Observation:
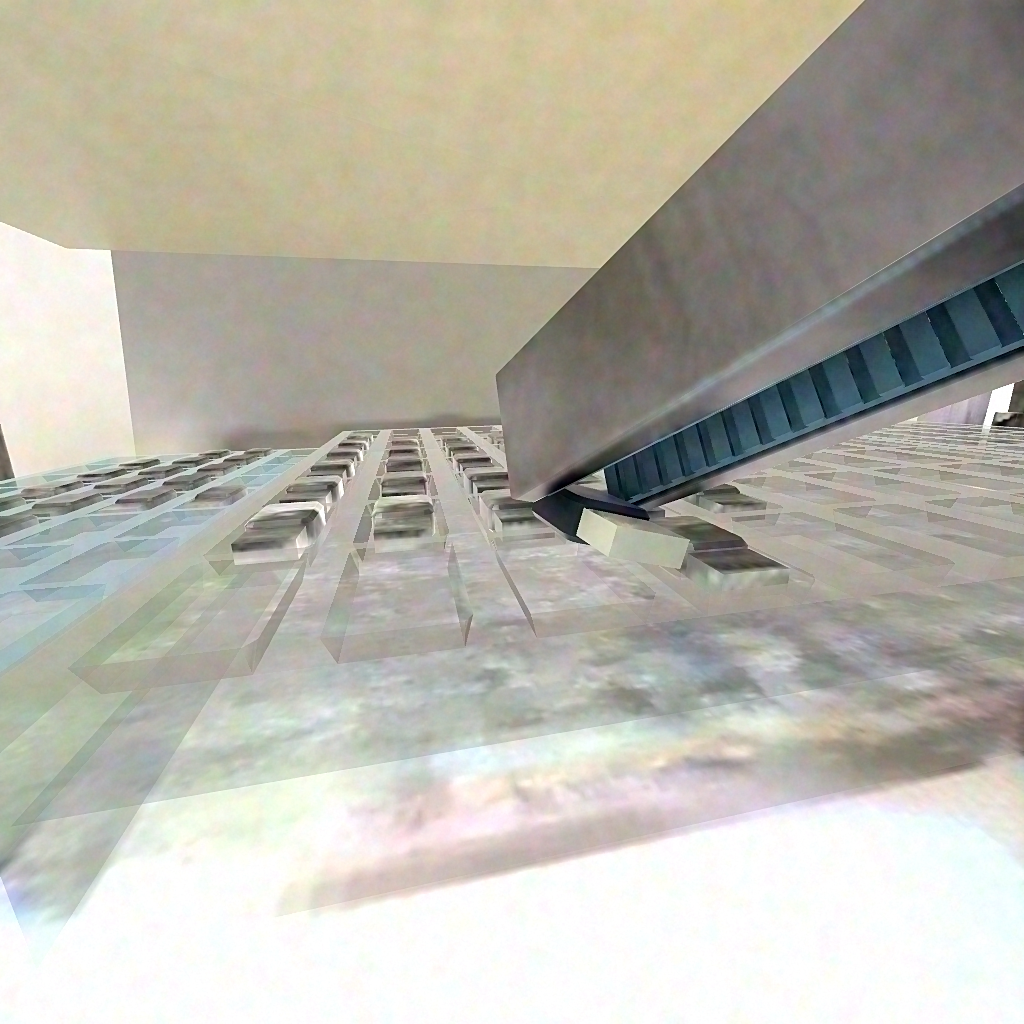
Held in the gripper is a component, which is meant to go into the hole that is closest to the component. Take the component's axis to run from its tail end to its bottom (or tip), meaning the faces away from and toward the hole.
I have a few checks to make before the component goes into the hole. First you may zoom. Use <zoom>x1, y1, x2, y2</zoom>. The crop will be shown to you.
<zoom>440, 360, 840, 760</zoom>
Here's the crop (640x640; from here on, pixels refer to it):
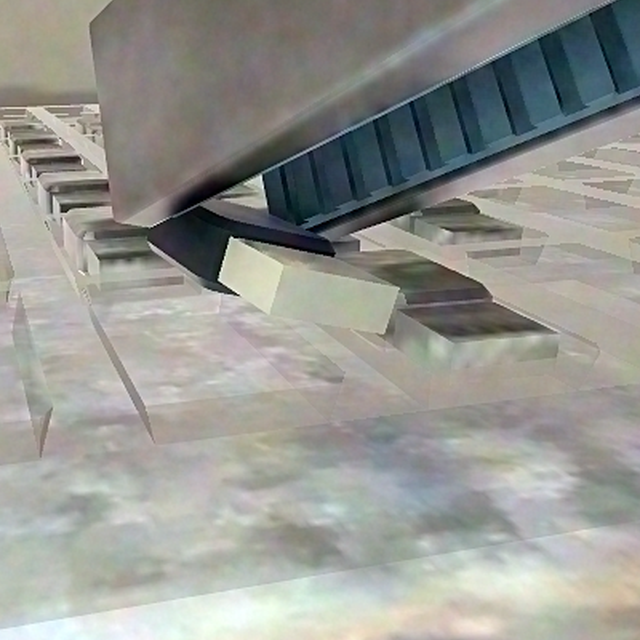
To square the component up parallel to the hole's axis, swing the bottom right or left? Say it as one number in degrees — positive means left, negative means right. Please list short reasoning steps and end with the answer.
Bottom at (246, 289)
10 mm back along its center line: (273, 196)
If it were straight, that would be at (248, 194)
The difference has a component of 25.5 px right
At about 10.08 px/mm, that's 25.5 / 10.08 = 2.5 mm
Its tail end leans asin(2.5 / 10) = 14° that way, so its bottom points left
=> -14
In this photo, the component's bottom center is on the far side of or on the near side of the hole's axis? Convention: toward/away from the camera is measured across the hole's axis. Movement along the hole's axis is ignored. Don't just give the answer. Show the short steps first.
Bottom at (246, 289), hole at (193, 324)
Gap along the axis ≈ 4.9 mm
Pushed straight in, it lands at (245, 334)
Its miss has a component of 8.0 px to the near side
Scale that way ≈ 3.41 px/mm
Offset = 8.0 / 3.41 = 2.3 mm
=> near side
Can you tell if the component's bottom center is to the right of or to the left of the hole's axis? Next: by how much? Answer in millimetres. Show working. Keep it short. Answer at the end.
Bottom at (246, 289), hole at (193, 324)
Gap along the axis ≈ 4.9 mm
Pushed straight in, it lands at (245, 334)
Its miss has a component of 51.8 px right
Scale that way ≈ 9.41 px/mm
Offset = 51.8 / 9.41 = 5.5 mm
=> 5.5 mm right
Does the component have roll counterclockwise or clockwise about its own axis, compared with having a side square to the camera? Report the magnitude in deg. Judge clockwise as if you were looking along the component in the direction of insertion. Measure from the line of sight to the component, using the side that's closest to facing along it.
31° counterclockwise
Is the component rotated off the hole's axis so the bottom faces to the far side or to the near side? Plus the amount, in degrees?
7° to the near side
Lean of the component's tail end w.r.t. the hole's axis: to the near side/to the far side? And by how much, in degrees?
7° to the far side
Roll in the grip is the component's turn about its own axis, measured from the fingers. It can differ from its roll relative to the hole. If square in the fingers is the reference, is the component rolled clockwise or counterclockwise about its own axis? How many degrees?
18° clockwise
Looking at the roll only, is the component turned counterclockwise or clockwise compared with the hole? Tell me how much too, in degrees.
6° counterclockwise
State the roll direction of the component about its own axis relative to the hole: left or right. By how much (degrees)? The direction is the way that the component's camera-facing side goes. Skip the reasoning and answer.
6° right
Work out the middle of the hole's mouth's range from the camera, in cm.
8.5 cm
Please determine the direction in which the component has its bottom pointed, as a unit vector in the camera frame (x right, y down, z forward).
[-0.25, 0.95, 0.17]
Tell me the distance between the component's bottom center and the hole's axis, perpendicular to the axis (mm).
6.0
